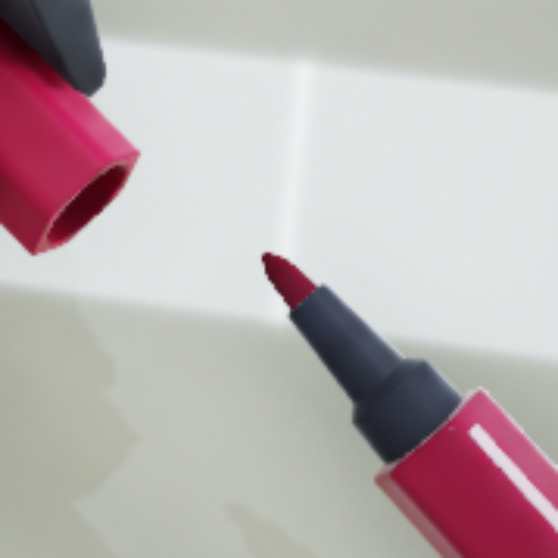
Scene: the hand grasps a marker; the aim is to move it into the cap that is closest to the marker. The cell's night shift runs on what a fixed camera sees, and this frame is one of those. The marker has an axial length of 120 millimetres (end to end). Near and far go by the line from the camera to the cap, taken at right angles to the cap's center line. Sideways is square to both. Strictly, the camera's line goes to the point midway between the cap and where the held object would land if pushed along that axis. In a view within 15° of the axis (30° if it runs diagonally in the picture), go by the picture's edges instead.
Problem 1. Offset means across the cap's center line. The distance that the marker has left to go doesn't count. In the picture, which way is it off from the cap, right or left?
right
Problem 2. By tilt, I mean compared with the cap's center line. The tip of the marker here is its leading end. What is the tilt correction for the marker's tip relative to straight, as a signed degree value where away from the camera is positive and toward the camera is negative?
+10.7°
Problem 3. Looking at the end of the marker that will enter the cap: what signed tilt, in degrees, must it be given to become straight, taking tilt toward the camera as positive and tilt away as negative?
-10.7°
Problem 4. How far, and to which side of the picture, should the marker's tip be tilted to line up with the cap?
3.0° to the left
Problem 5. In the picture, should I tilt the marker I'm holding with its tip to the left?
Yes
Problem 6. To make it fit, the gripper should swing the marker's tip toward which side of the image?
Left
